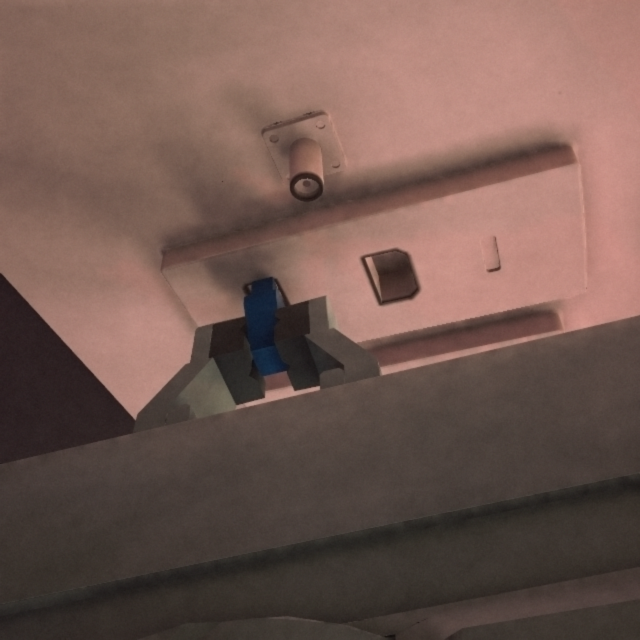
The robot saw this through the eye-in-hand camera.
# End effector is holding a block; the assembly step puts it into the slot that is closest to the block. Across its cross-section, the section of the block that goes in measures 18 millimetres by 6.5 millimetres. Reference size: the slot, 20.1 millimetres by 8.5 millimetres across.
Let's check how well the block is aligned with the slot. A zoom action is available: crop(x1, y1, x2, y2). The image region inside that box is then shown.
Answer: crop(140, 240, 340, 440)
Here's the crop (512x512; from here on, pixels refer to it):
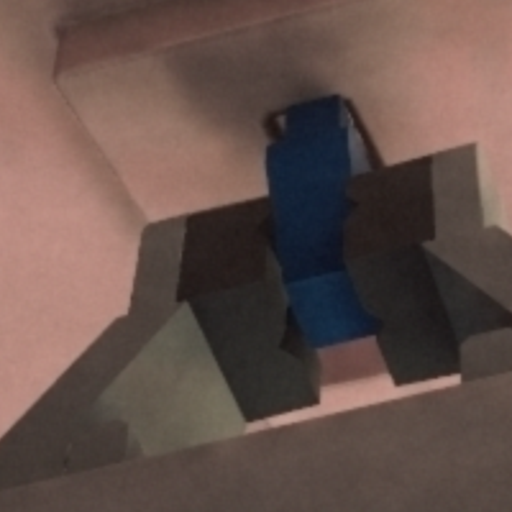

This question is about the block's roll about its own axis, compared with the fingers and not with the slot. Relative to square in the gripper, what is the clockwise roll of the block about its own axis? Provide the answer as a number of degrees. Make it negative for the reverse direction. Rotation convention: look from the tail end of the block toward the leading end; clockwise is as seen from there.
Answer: -1

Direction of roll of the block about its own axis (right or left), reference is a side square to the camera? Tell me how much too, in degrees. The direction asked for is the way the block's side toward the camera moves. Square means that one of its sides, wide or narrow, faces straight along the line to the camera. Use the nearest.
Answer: 20° left

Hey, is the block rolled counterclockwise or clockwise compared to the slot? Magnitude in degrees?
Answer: 1° clockwise

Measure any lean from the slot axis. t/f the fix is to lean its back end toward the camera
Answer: false

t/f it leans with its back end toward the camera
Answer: true

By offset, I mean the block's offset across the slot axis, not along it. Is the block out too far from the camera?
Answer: No

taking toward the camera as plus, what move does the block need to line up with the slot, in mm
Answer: -4.1 mm

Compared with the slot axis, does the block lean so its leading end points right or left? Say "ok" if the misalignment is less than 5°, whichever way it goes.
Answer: ok

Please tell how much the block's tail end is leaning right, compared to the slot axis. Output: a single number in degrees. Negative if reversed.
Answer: 0
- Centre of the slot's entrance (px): (338, 167)
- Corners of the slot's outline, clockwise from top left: (271, 119), (342, 102), (400, 212), (334, 227)
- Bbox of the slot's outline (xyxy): [271, 102, 400, 227]
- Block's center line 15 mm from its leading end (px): (337, 242)
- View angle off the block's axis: 36°
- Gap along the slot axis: 0.27 cm
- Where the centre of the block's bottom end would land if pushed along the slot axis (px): (339, 143)
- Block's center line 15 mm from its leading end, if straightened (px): (336, 261)
